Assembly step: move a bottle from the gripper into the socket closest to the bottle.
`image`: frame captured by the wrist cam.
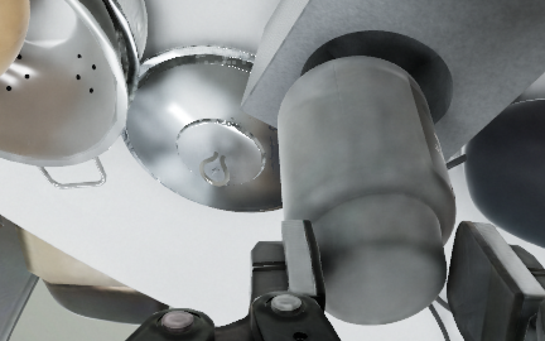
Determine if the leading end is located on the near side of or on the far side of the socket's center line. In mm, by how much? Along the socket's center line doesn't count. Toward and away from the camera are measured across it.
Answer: Far side, 5.8 mm
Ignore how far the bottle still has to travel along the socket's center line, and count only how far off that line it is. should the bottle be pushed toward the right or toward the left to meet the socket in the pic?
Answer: toward the right
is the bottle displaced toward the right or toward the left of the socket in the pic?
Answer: toward the left
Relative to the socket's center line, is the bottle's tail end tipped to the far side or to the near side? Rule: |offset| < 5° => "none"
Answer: Near side
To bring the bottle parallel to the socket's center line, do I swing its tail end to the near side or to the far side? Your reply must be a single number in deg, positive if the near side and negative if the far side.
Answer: -12
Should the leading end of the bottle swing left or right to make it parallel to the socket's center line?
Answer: Right
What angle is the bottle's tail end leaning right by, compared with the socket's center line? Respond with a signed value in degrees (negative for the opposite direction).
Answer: 11
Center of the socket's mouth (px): (374, 91)
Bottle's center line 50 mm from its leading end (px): (370, 223)
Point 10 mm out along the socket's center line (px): (370, 114)
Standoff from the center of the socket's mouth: 5.8 mm
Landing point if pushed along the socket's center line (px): (352, 103)
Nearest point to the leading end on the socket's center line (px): (372, 104)
